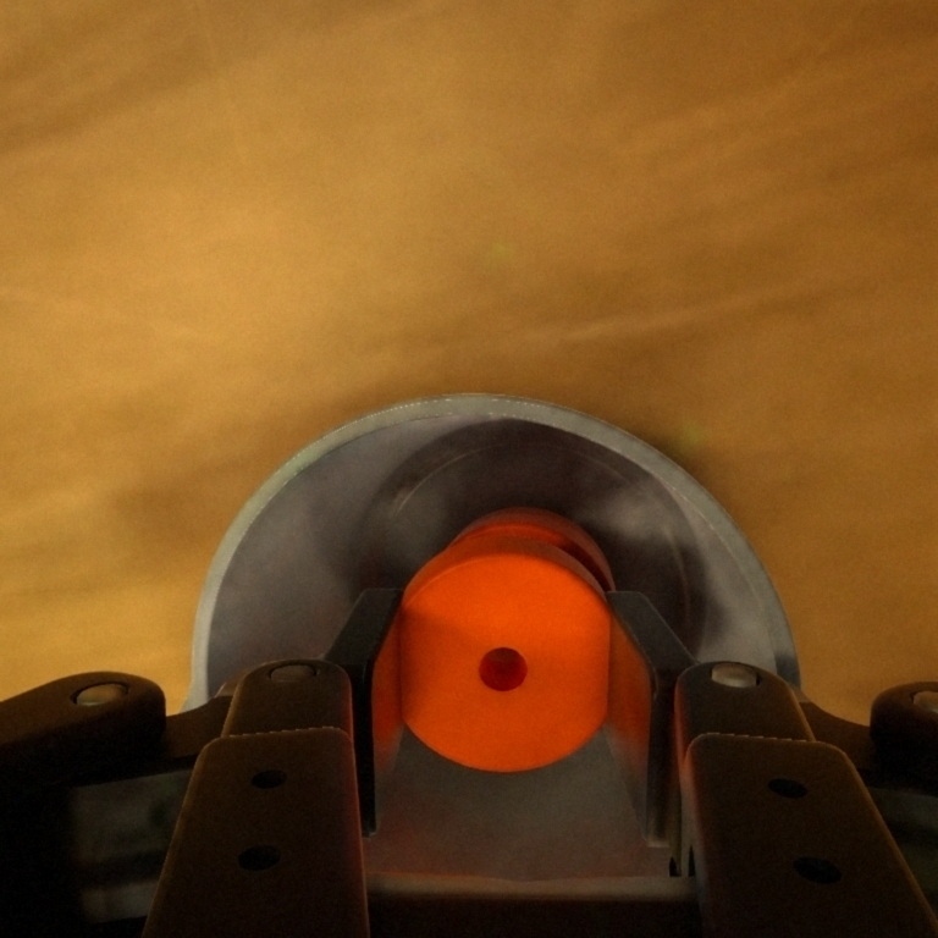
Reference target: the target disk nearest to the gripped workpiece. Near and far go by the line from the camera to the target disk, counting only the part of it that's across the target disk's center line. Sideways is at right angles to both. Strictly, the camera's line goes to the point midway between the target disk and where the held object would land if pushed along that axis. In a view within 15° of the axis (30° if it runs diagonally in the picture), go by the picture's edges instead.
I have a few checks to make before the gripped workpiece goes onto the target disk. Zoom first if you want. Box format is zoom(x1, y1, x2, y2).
zoom(350, 350, 760, 760)
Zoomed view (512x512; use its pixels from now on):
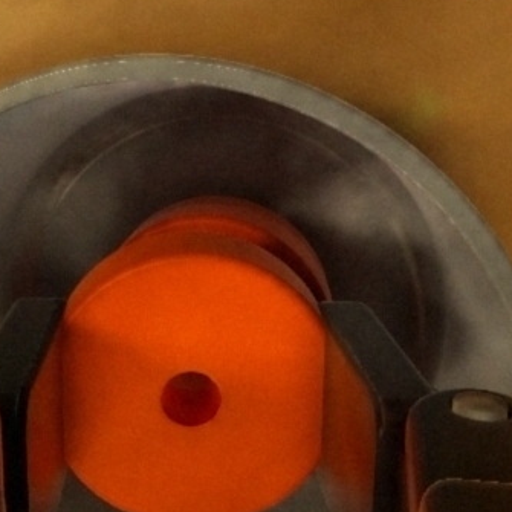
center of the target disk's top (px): x=206, y=338
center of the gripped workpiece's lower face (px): x=191, y=361
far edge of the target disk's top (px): x=161, y=446
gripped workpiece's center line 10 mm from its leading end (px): x=193, y=397
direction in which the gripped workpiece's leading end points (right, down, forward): [0.02, -0.22, 0.97]
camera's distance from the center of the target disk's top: 14.7 cm
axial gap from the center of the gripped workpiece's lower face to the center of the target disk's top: 14.1 mm
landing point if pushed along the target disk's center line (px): x=205, y=327
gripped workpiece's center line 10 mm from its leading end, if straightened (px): x=179, y=389
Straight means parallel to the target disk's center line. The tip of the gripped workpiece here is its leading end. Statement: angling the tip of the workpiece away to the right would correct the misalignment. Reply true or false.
true
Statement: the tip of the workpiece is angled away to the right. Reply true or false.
false
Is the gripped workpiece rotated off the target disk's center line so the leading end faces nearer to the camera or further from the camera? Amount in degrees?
1.1° nearer
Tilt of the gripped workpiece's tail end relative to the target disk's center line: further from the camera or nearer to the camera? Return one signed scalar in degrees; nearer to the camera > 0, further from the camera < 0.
-1.1
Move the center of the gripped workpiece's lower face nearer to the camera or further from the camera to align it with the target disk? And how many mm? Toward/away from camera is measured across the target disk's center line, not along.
1.5 mm further
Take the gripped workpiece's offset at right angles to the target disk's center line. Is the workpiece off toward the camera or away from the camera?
toward the camera
